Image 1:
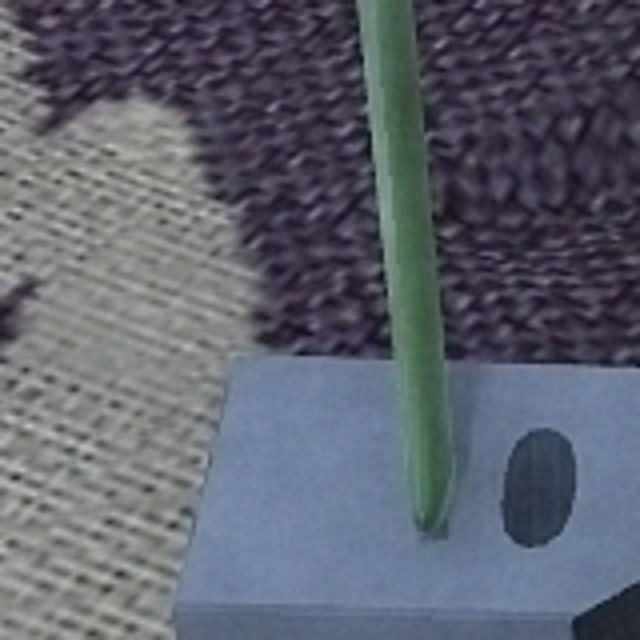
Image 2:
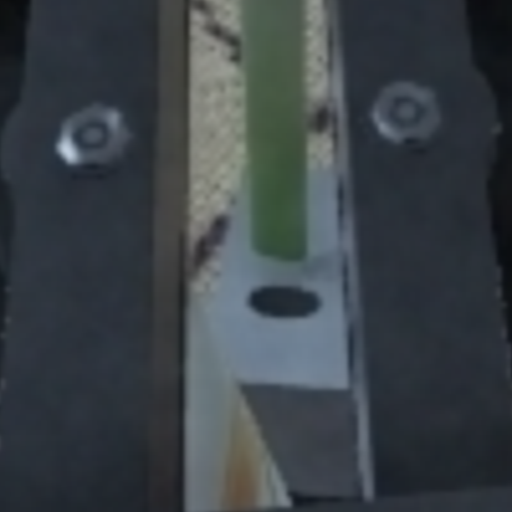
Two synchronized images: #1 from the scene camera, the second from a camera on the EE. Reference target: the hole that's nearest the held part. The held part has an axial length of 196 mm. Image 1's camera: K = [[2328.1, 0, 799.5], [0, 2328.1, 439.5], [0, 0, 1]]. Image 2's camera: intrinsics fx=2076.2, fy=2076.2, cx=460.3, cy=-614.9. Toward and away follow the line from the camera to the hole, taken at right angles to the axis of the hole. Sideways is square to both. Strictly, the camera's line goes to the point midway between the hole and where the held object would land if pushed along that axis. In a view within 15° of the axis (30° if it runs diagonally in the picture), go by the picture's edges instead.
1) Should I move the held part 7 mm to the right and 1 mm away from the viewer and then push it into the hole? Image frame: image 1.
Not yet. Swing the held part's upper end 11° toward the viewer, pivoting on its leading end. Then make that move, and slide it straight in.
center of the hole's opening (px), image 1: (540, 486)
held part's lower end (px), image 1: (434, 494)
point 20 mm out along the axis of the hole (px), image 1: (534, 232)
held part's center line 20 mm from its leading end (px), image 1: (406, 202)
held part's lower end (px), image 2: (278, 255)
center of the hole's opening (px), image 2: (284, 302)
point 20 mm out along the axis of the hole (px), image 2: (252, 234)
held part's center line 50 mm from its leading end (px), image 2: (270, 59)
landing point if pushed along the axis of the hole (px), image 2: (280, 258)
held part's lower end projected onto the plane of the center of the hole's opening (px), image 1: (435, 504)
